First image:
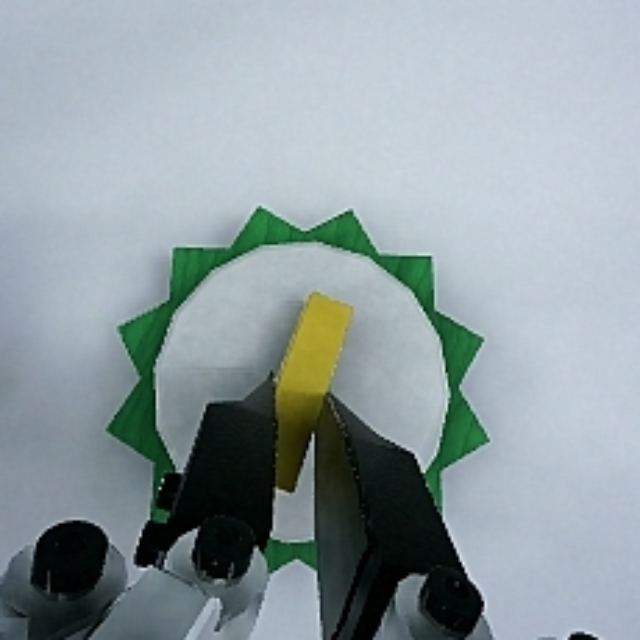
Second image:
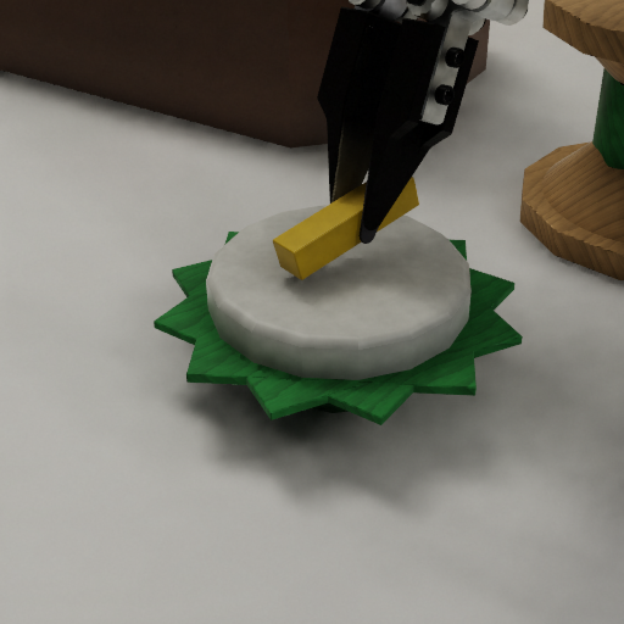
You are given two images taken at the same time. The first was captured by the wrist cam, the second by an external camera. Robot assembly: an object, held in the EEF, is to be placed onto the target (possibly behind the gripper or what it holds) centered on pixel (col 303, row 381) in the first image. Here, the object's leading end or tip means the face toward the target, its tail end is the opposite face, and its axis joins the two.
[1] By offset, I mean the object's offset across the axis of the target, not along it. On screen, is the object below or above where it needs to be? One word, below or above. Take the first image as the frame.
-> below

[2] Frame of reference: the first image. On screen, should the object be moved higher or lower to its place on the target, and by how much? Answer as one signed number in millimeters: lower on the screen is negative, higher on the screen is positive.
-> +3 mm

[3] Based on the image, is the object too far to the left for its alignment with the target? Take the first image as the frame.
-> Yes

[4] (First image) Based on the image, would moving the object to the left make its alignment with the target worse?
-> Yes

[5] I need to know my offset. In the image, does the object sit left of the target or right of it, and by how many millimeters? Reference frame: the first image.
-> Left of it, 2 mm

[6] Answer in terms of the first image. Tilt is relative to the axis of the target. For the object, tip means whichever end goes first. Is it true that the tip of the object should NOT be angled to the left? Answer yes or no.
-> yes

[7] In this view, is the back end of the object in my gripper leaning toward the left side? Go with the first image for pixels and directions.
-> No

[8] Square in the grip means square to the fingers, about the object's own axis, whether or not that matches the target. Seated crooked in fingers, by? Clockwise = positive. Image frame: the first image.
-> +8°

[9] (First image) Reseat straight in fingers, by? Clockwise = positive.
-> -8°

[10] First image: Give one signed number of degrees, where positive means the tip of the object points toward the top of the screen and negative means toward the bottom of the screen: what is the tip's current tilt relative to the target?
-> -11
